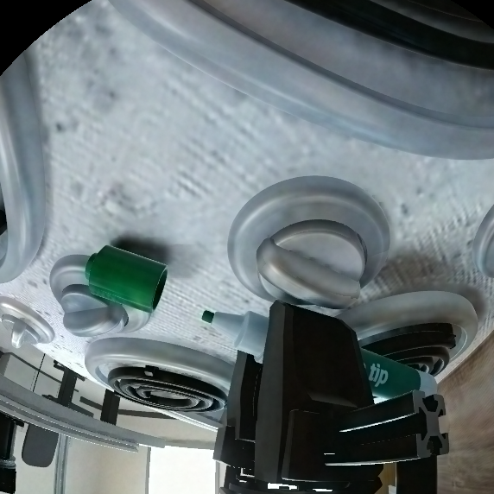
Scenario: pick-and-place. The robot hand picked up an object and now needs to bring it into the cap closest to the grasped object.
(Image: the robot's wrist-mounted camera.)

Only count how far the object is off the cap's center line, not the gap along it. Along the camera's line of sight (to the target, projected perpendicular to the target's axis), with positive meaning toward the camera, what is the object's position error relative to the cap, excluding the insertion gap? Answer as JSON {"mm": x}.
{"mm": 3.3}

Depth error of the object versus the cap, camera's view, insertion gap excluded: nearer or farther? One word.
nearer

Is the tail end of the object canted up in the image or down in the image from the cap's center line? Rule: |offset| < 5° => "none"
none

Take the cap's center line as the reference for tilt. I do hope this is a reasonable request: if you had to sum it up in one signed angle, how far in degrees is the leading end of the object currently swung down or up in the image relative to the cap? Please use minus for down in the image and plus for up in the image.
+3.2°

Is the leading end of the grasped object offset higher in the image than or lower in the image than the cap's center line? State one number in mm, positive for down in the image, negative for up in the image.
3.4

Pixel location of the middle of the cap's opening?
(160,289)

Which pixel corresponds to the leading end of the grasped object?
(202,314)

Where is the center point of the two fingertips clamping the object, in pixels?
(292,329)

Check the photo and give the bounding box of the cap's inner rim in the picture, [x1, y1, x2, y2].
[152, 269, 167, 309]

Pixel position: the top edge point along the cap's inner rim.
(166,269)

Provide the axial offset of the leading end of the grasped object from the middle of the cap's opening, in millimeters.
16.4 mm

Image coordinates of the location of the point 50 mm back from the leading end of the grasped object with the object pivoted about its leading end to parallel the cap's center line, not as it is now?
(331,353)

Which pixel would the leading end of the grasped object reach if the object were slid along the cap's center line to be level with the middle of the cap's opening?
(155,299)
